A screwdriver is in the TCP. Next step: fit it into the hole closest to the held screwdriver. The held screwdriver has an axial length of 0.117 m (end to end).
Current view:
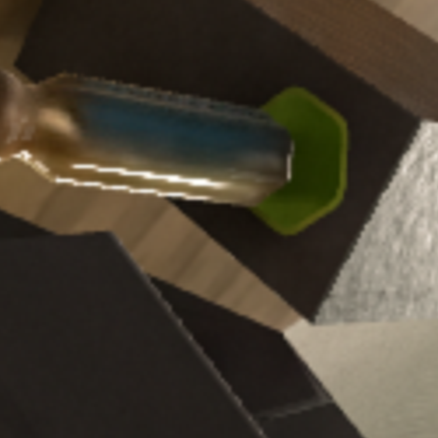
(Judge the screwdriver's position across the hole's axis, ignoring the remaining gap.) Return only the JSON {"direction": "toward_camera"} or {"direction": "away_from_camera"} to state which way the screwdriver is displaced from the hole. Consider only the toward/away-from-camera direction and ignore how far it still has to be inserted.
{"direction": "away_from_camera"}
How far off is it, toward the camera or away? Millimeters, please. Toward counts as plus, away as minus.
-1.7 mm
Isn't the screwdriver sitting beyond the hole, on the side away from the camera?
Yes
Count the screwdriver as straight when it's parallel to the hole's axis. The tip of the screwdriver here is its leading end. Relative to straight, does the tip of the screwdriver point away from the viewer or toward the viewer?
toward
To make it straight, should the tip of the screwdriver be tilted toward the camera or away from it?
The tip should be tilted 8° away from the camera.
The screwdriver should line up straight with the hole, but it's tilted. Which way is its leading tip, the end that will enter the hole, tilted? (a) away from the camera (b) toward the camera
b
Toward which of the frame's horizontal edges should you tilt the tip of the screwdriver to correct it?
Toward the top edge
